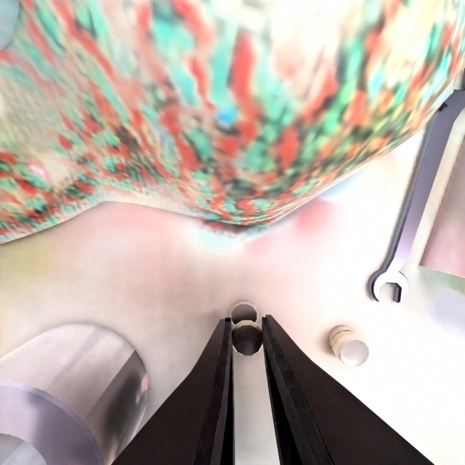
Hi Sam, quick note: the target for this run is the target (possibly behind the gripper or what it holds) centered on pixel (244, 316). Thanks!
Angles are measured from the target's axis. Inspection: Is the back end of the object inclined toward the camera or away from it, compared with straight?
The back end is inclined 8° toward the camera.
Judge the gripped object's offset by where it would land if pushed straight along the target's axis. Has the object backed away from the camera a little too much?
Yes
